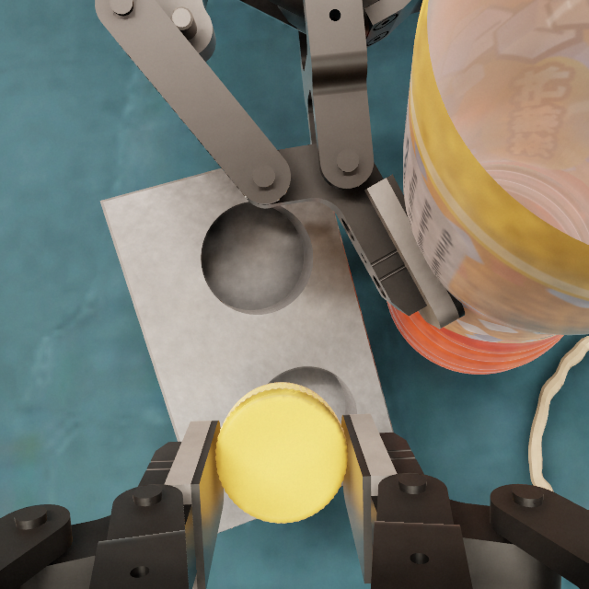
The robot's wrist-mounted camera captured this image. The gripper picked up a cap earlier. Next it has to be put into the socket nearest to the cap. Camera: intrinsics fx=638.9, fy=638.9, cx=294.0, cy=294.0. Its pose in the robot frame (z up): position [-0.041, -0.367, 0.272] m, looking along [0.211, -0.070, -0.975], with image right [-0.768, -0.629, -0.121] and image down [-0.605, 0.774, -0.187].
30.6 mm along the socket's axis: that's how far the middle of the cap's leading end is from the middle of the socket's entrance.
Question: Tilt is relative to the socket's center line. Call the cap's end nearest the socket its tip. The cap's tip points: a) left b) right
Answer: b
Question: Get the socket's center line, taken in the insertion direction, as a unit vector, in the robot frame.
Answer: [0.43, 0.00, -0.90]
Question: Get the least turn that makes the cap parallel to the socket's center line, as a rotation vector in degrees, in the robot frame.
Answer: [-1, -15, 0]
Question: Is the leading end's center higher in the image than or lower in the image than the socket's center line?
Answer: Higher
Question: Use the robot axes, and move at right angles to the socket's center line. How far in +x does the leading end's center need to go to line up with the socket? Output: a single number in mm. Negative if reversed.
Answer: -11.5
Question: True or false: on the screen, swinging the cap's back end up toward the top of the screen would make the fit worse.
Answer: True
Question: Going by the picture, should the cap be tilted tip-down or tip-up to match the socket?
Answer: tip-up
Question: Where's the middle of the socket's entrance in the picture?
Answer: (305, 420)
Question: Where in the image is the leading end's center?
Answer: (281, 443)
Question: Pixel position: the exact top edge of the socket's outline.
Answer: (305, 366)
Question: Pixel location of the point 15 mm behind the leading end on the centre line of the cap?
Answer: (281, 452)
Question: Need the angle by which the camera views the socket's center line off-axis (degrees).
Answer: 21°
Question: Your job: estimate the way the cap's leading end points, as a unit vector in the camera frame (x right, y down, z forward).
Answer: [-0.02, 0.09, 1.00]
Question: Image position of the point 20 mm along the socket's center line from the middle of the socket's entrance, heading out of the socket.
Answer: (322, 440)
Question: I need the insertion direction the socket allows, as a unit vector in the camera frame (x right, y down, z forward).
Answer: [-0.22, -0.09, 0.97]
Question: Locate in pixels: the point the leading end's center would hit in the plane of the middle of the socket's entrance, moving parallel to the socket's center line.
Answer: (261, 410)
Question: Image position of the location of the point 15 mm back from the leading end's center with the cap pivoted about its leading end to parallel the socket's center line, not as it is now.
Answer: (294, 463)
